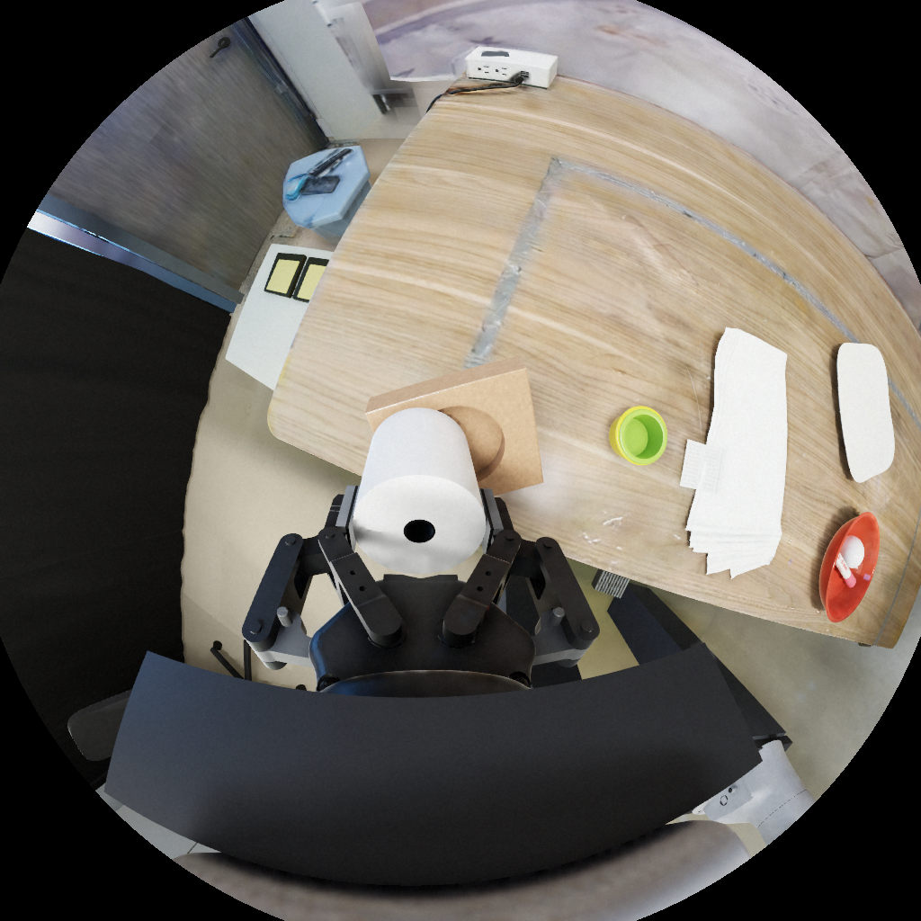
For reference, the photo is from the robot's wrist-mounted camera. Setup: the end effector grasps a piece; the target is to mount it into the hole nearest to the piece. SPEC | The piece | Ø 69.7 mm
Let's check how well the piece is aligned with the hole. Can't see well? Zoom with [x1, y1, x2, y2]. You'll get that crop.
[300, 330, 560, 590]
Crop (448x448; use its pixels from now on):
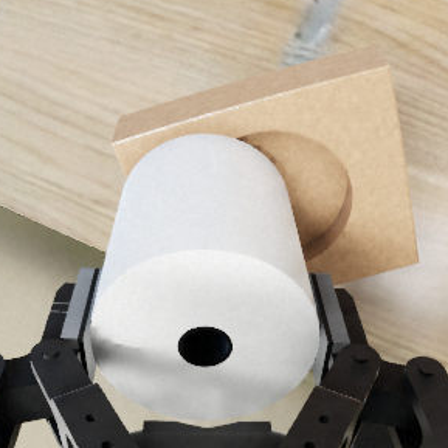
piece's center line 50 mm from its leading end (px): (204, 285)
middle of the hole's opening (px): (271, 206)

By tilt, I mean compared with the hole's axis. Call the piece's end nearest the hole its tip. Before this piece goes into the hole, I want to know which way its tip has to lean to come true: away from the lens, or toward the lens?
Toward the lens

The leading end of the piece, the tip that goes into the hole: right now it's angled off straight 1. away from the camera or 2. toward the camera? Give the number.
1
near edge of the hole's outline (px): (267, 130)

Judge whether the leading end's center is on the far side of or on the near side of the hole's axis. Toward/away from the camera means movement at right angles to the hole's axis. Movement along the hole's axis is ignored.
near side

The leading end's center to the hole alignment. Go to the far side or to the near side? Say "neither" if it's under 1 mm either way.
far side
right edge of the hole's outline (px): (352, 199)
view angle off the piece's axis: 30°
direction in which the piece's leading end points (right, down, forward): [-0.10, -0.52, 0.85]
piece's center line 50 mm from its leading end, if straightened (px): (205, 291)
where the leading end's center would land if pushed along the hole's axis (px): (204, 205)
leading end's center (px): (204, 212)
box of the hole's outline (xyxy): [187, 130, 352, 271]
